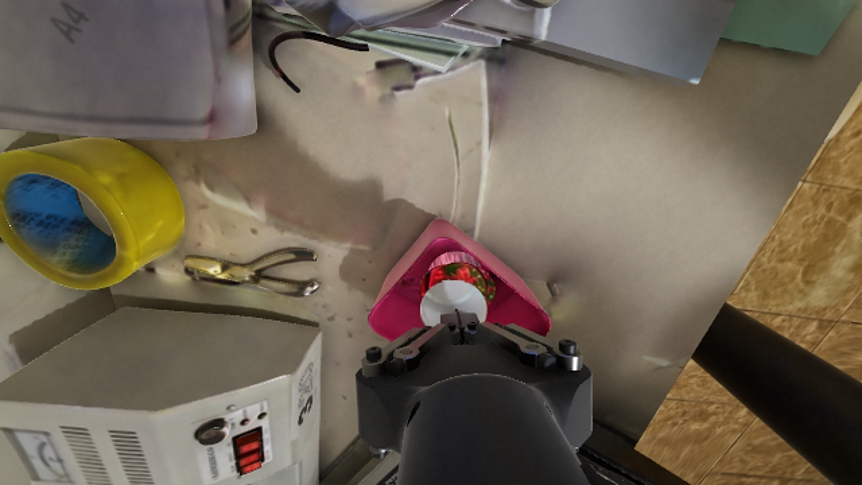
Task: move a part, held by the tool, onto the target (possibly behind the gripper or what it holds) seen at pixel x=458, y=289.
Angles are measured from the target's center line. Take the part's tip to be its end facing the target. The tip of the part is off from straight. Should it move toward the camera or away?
toward

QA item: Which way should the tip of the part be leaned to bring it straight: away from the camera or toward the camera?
The tip should be leaned 8° toward the camera.
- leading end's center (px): x=453, y=310
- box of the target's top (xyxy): [428, 263, 487, 314]
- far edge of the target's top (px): x=462, y=314
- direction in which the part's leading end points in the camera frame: [0.02, -0.25, 0.97]
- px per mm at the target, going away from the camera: 1.0
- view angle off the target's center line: 32°
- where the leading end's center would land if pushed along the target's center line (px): x=450, y=290
